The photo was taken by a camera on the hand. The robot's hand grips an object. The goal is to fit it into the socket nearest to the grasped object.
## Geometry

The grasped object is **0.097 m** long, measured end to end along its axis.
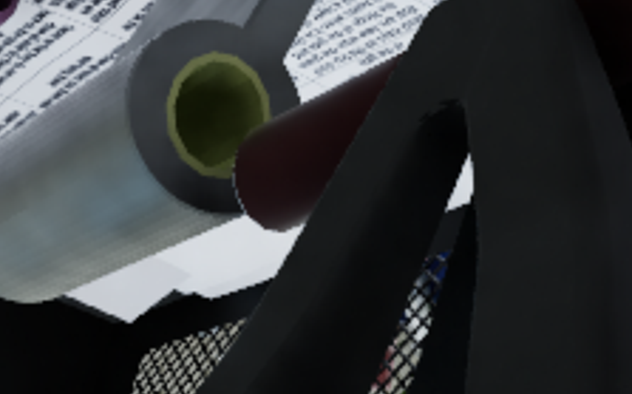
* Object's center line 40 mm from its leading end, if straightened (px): (503,72)
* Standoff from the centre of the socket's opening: 7.1 mm
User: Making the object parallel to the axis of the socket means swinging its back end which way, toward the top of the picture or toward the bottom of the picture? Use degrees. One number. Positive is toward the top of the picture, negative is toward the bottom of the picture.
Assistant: 0
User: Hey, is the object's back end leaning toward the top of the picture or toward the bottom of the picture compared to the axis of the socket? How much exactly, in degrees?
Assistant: 0°
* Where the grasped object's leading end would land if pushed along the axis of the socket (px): (232,196)
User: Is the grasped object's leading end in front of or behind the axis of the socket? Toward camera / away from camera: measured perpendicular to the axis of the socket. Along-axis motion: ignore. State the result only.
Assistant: In front
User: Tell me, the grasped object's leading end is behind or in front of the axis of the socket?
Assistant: In front
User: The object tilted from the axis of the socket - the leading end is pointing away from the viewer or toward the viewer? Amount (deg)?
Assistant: Toward, 9°
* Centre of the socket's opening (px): (219,114)
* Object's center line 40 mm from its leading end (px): (545,48)
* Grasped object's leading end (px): (265,181)
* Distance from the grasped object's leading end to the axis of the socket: 9.2 mm
